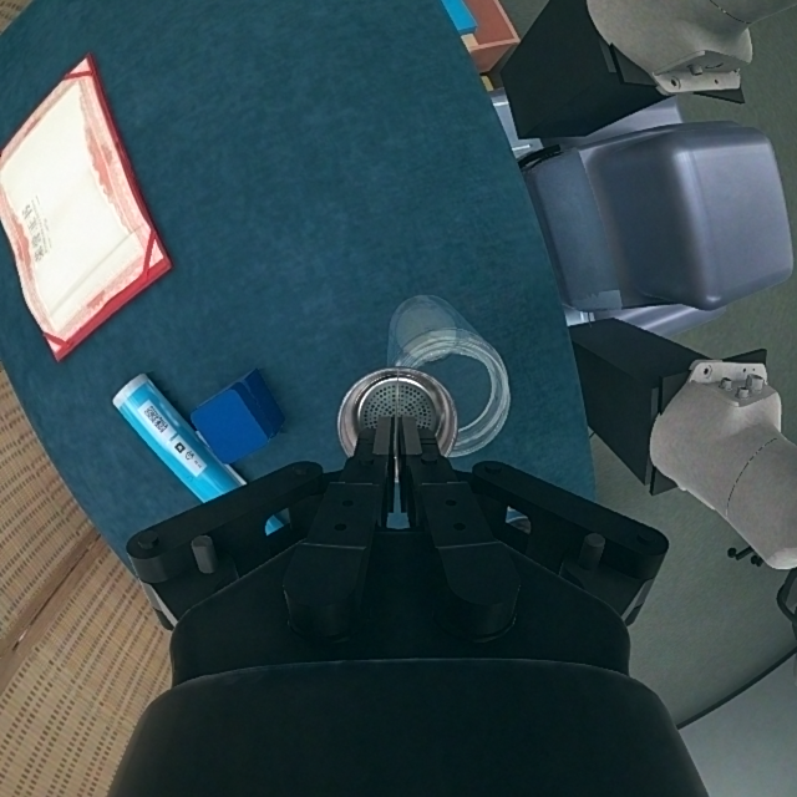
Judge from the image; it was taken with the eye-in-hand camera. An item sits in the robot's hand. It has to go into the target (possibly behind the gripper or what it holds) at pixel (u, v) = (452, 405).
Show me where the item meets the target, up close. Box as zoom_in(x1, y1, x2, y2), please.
zoom_in(210, 220, 570, 580)
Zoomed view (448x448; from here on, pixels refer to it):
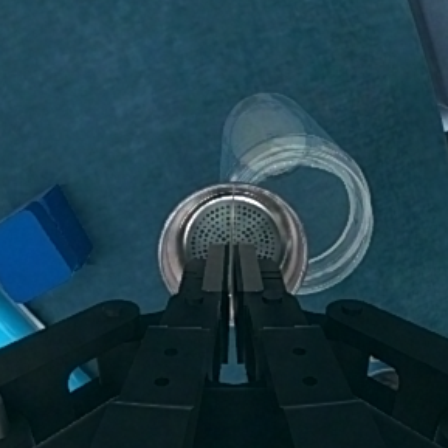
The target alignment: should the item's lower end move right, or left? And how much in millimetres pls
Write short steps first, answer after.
Leading end at (233, 245), target at (301, 230)
Gap along the axis ≈ 12.2 mm
Pushed straight in, it lands at (232, 233)
Its miss has a component of 68.2 px left
Scale that way ≈ 2.55 px/mm
Offset = 68.2 / 2.55 = 26.7 mm
So: 26.7 mm right
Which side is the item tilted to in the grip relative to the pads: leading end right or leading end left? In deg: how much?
Unclear from this view: somewhere between 29° left and 6° right. I'd look again from closer, or from another side.
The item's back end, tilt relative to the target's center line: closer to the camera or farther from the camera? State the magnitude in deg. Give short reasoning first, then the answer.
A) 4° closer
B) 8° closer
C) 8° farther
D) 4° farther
If it were straight, the item would be seen about 24° from end-on
It's seen about 16° from end-on
Its back end leans 24 - 16 = 8° closer to the camera, so its leading end points farther from the camera
So: B
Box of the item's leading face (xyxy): [174, 187, 291, 300]
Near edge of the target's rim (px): (290, 167)
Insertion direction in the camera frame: [-0.02, -0.36, 0.93]
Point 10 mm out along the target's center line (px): (305, 240)
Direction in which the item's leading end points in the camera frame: [-0.02, -0.22, 0.97]
